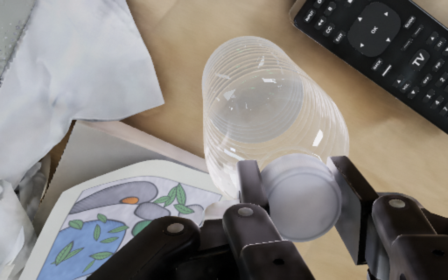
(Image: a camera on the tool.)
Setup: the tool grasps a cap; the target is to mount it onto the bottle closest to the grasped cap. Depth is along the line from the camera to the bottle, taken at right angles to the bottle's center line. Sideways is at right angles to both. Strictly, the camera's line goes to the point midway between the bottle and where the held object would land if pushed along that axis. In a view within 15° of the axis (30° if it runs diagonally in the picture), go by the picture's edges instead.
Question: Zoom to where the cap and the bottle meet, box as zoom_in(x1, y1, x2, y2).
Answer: zoom_in(220, 100, 350, 230)
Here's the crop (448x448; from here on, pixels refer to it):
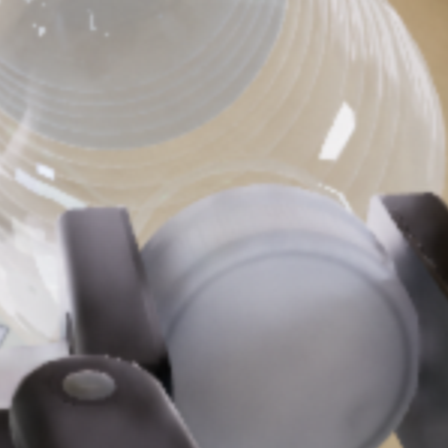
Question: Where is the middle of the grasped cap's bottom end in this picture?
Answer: (257, 316)
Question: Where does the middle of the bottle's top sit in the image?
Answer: (244, 286)
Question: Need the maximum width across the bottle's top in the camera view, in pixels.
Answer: 264
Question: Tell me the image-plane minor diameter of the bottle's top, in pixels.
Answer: 237
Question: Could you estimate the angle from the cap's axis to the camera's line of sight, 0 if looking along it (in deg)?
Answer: 27
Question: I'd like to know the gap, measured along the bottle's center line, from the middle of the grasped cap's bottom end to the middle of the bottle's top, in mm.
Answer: 8
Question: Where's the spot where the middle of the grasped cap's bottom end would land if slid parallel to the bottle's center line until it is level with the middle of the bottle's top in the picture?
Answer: (244, 284)
